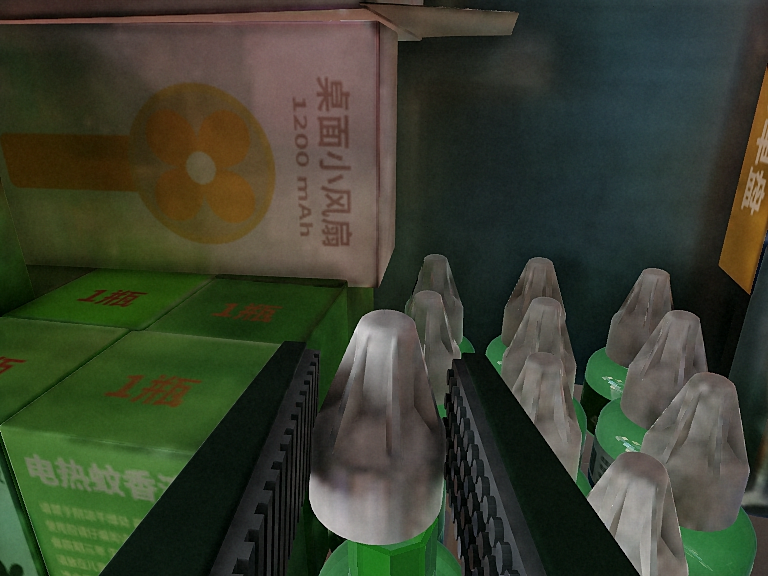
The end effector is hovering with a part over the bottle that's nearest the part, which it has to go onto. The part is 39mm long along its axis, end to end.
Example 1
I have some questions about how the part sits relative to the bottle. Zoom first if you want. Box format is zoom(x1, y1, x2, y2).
zoom(230, 186, 620, 576)
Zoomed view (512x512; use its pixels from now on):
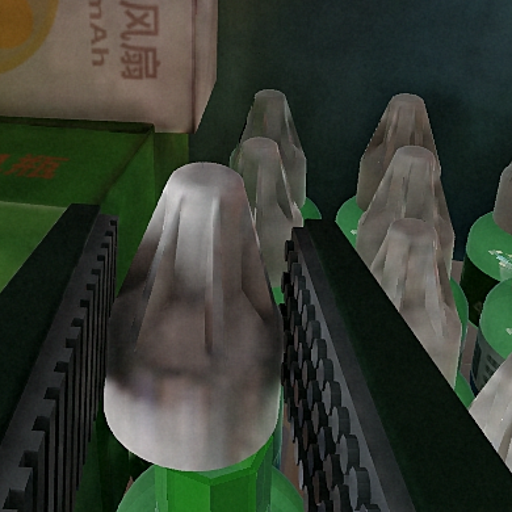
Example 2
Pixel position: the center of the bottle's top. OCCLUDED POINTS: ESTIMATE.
[213, 435]
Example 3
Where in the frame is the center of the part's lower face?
[191, 401]
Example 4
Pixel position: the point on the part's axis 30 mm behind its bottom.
[203, 233]
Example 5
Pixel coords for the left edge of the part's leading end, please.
[104, 397]
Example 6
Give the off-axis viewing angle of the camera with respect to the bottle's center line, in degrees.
44.1 degrees
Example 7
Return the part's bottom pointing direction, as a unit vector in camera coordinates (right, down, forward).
[-0.06, 0.93, 0.37]
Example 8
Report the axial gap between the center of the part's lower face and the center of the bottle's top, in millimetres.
18 mm
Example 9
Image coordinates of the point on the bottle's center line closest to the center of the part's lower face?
[213, 354]
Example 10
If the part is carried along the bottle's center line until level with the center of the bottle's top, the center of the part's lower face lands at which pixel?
[192, 486]
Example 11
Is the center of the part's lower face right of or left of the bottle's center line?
Left
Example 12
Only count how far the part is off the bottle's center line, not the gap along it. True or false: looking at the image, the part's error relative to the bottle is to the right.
False
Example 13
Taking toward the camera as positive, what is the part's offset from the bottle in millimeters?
11 mm
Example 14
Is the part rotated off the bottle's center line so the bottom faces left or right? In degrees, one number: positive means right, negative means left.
-3.8
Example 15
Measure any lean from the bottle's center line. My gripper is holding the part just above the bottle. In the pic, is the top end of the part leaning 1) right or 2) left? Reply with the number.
1
